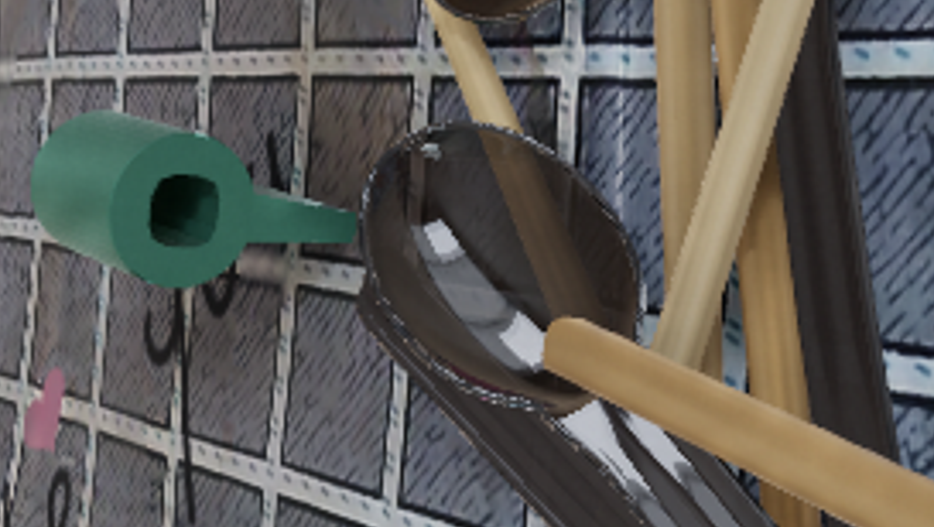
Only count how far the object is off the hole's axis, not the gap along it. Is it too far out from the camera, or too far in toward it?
Too far out from the camera, 3 mm.
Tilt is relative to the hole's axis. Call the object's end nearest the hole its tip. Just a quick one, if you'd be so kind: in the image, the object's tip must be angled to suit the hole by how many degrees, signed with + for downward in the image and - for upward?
+4°
